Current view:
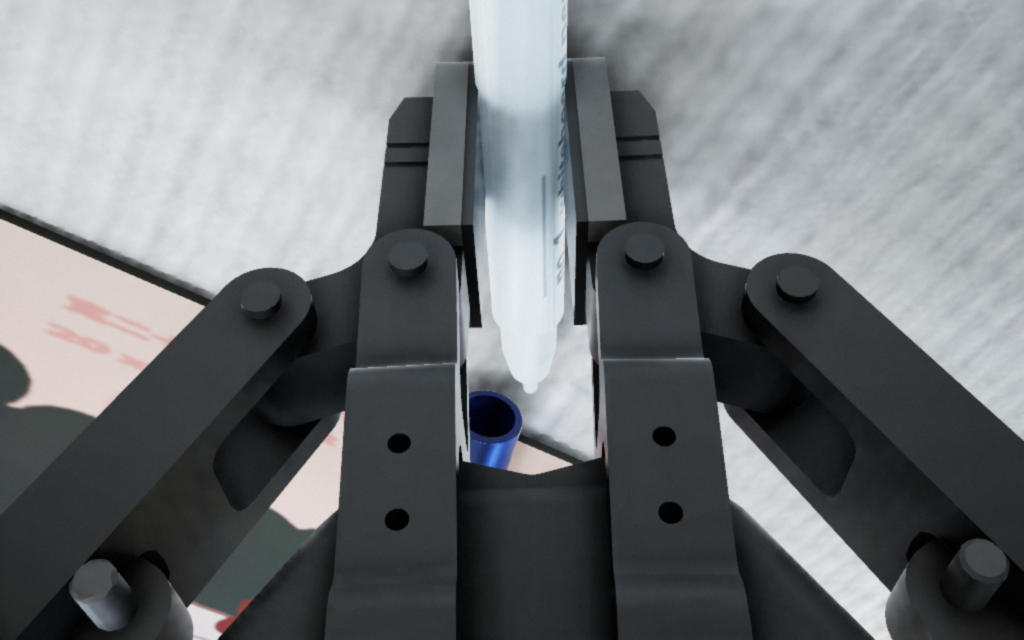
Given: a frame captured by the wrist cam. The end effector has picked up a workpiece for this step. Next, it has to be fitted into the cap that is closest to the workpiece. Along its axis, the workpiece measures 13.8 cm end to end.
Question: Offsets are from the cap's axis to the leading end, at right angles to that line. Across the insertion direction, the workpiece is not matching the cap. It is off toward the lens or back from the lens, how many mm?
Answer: Back from the lens, 5.5 mm.

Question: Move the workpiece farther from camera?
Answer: No

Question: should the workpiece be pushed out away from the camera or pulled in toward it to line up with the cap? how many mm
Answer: pulled in toward the camera, 5.5 mm

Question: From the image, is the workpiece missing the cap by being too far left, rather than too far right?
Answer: No

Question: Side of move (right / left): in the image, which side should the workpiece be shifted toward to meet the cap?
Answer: Left

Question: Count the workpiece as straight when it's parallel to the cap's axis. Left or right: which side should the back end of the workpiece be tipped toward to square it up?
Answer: Right

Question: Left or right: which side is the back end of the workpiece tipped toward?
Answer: Left

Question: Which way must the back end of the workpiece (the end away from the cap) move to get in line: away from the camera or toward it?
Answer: Away from the camera
